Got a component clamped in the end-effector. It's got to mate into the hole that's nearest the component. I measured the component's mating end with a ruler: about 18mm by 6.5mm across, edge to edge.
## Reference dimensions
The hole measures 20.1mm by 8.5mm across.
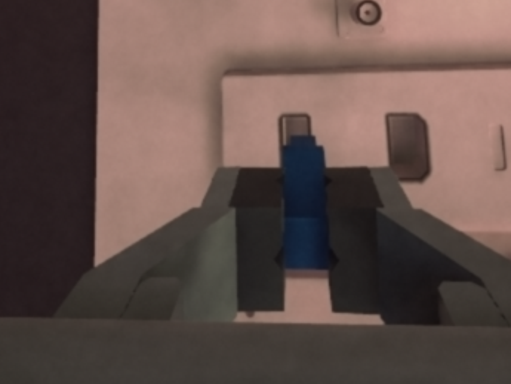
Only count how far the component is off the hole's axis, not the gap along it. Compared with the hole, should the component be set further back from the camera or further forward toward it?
Further back
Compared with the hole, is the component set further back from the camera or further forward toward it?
Further forward
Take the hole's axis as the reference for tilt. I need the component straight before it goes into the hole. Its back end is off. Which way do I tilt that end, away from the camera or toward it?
Toward the camera.
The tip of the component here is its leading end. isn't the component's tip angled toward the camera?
yes
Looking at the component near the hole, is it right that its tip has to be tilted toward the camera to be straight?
No
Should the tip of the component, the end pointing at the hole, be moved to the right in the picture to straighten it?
Yes
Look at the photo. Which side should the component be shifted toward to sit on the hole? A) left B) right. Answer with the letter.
A
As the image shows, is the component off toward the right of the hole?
Yes
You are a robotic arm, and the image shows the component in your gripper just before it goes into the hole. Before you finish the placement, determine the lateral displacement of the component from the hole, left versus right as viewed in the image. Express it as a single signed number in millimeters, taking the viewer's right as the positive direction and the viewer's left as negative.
+3 mm
